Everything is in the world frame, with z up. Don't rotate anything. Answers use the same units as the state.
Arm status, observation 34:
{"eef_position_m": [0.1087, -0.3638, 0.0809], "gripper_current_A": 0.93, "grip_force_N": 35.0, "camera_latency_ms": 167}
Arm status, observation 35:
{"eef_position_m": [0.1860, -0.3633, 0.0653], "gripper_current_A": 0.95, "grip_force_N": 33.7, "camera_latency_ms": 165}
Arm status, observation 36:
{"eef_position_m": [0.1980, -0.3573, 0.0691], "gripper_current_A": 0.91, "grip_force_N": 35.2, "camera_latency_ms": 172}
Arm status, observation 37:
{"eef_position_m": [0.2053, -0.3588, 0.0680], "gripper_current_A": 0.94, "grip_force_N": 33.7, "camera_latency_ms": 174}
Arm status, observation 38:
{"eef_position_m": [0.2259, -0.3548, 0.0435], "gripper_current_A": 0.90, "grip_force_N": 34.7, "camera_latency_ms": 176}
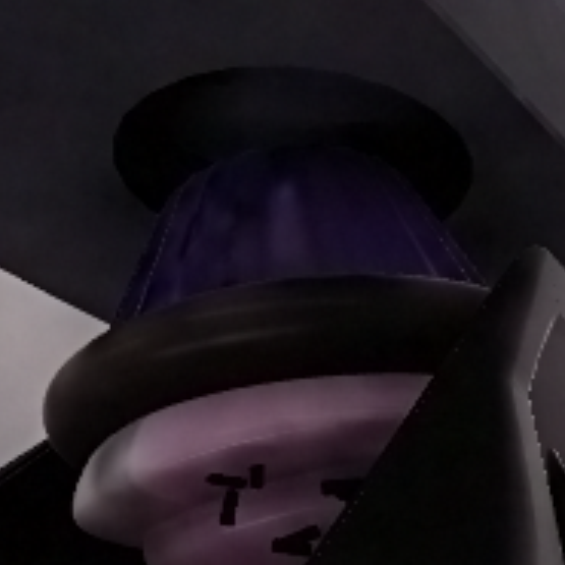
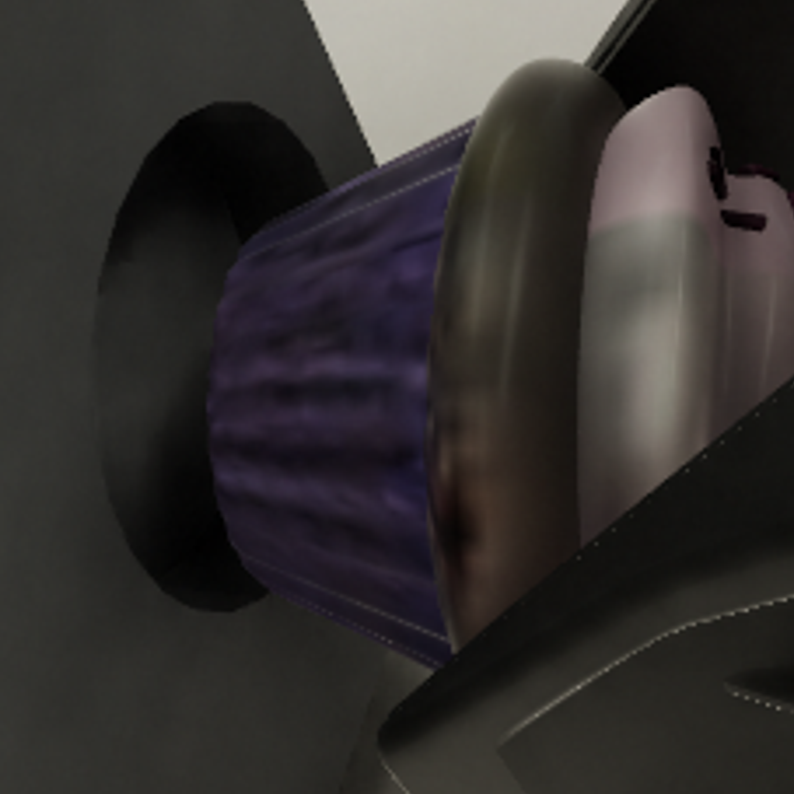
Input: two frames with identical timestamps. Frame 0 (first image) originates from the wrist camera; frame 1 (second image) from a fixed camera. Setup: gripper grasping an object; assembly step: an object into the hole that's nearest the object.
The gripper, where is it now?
[0.2259, -0.3548, 0.0435]

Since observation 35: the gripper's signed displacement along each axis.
[0.0399, 0.0085, -0.0218]

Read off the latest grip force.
34.7 N
